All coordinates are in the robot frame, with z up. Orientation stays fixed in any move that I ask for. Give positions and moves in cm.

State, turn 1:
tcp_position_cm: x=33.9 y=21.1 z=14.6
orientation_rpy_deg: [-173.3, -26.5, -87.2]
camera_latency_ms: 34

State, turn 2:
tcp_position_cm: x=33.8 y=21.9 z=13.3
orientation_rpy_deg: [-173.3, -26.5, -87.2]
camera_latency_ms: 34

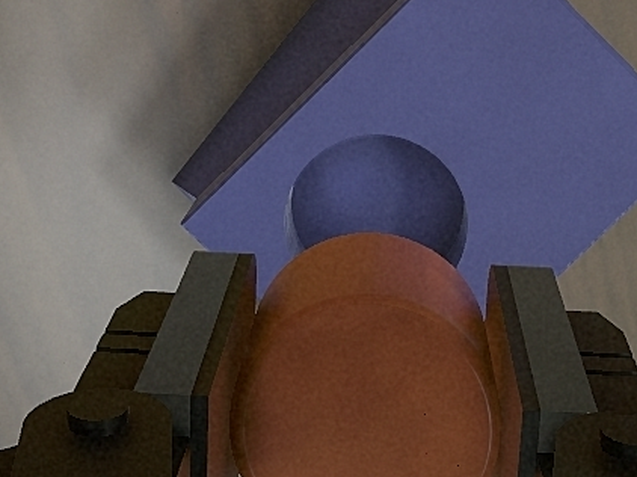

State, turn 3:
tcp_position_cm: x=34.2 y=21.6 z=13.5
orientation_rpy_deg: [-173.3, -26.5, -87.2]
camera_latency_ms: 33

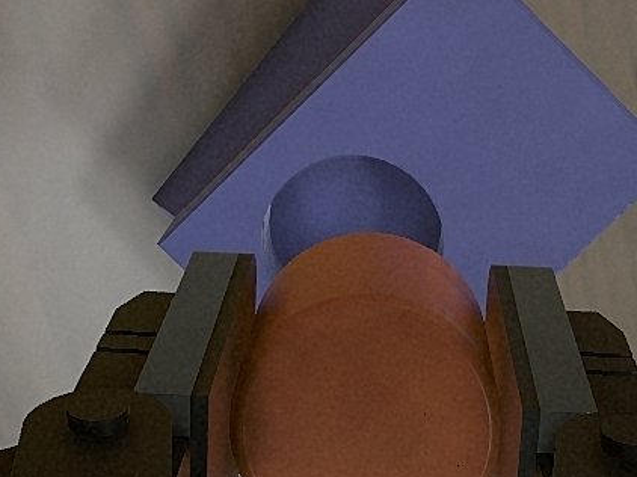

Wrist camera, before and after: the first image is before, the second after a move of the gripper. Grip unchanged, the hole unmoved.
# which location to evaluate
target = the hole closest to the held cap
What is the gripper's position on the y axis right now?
21.6 cm
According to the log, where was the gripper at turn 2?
x=33.8 y=21.9 z=13.3
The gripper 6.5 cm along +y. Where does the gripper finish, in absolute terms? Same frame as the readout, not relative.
x=34.2 y=28.1 z=13.5
